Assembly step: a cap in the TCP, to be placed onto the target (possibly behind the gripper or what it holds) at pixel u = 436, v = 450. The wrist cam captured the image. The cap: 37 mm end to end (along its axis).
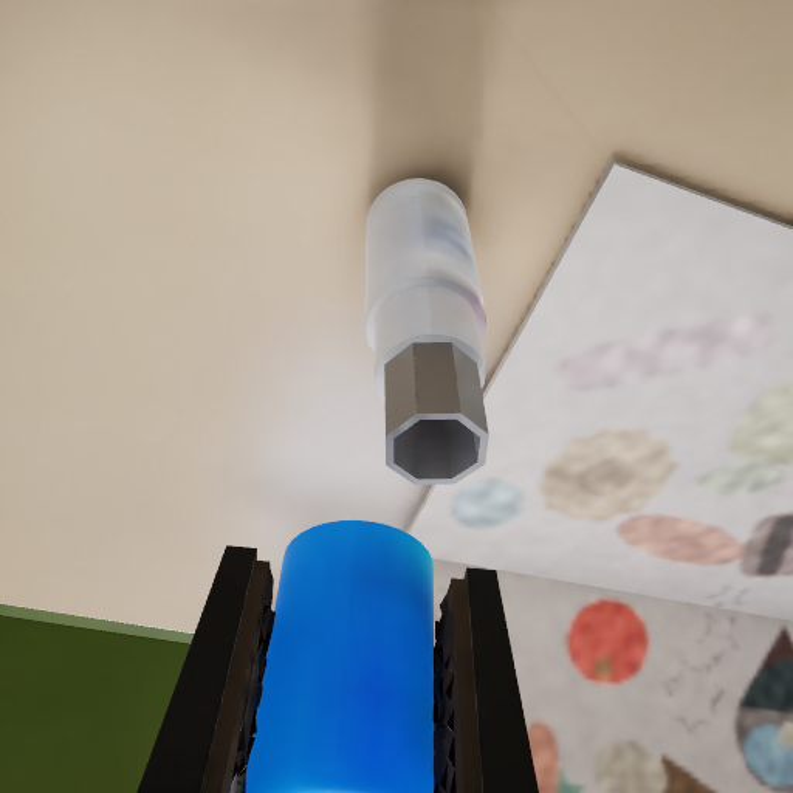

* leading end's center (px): (358, 564)
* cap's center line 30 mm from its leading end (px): (342, 760)
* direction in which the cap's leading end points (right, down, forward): [0.03, -0.69, 0.72]
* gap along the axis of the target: 18.7 mm
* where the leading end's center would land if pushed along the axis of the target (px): (360, 477)
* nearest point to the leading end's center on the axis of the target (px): (444, 537)

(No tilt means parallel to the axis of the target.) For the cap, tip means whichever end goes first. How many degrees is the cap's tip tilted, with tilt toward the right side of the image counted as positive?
3°

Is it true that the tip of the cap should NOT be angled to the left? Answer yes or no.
no

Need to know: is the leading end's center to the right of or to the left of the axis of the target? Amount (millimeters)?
left, 13.6 mm

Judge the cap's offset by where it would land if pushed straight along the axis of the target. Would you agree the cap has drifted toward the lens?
No

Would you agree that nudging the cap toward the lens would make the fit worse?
No
